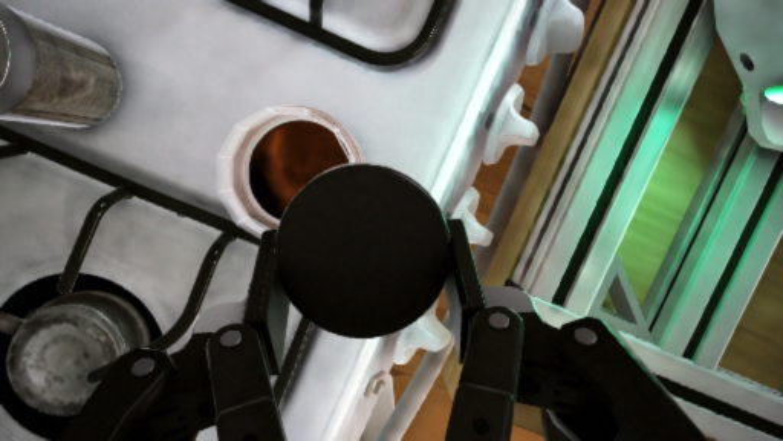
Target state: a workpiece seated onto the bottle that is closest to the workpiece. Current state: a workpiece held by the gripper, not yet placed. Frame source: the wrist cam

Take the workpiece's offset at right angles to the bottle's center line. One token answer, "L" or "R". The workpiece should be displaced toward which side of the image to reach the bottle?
L
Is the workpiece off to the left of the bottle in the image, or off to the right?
It's off to the right.
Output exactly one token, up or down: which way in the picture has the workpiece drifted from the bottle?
down
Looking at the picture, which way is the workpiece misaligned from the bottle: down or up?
Down
